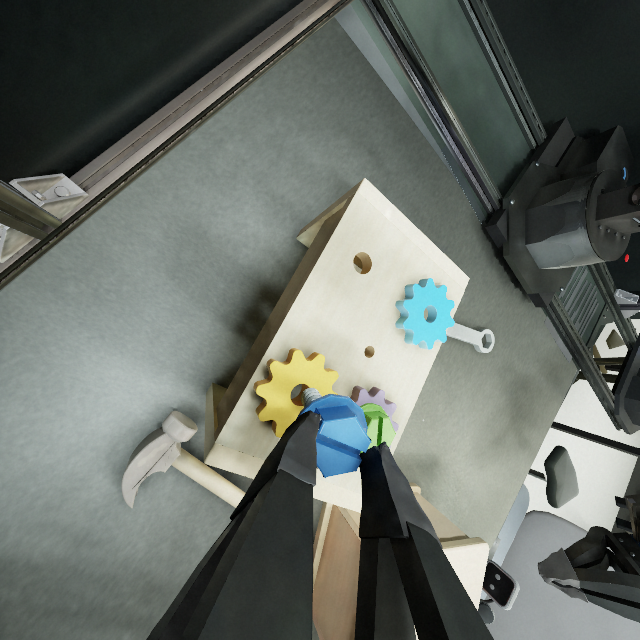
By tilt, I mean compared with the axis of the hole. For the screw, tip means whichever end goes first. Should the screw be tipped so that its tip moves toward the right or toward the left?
Its tip should move toward the left.
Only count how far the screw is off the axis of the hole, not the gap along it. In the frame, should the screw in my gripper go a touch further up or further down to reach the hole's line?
up
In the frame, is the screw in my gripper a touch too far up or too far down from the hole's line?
down
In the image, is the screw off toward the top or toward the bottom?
Bottom
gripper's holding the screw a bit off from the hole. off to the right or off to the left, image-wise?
to the right
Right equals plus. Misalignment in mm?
5 mm
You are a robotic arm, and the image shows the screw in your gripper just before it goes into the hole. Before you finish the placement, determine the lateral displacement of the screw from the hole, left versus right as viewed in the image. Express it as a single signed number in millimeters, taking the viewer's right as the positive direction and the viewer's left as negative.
+5 mm
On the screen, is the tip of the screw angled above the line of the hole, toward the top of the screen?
Yes
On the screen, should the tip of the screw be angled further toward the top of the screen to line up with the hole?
No
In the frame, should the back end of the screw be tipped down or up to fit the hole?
up
